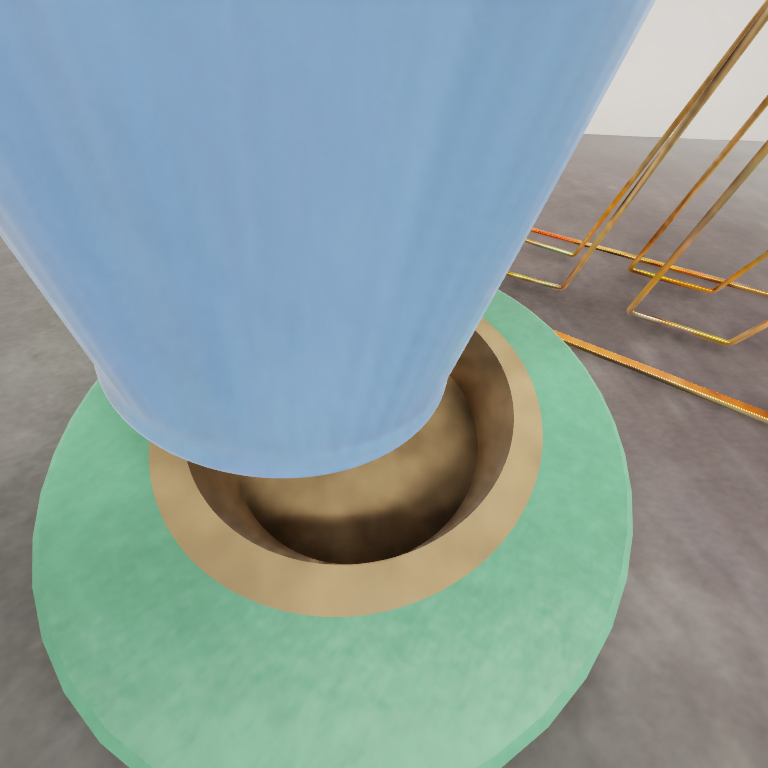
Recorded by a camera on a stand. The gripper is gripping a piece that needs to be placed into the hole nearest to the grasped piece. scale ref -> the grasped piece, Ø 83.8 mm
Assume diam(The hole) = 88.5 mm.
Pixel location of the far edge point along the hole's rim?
(334, 287)

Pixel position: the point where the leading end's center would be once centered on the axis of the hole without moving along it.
(353, 351)

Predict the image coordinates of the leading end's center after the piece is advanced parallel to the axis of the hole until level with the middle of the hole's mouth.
(313, 349)

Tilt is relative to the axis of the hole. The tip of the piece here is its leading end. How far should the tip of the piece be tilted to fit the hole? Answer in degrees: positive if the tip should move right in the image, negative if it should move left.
+13°

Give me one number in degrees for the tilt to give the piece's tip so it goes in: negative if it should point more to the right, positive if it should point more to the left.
-13°

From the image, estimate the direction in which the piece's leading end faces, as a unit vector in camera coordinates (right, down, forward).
[-0.26, 0.58, 0.77]

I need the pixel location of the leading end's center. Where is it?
(306, 324)

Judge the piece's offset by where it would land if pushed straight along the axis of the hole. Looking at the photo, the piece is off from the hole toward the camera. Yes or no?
No

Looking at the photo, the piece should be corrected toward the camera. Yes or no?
Yes

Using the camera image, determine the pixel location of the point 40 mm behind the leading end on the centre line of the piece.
(312, 126)

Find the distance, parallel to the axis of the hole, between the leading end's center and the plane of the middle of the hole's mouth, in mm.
10.0 mm

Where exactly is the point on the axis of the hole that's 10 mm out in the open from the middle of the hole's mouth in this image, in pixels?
(353, 351)

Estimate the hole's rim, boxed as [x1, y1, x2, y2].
[184, 286, 513, 564]

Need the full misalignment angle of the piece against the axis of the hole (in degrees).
13 degrees
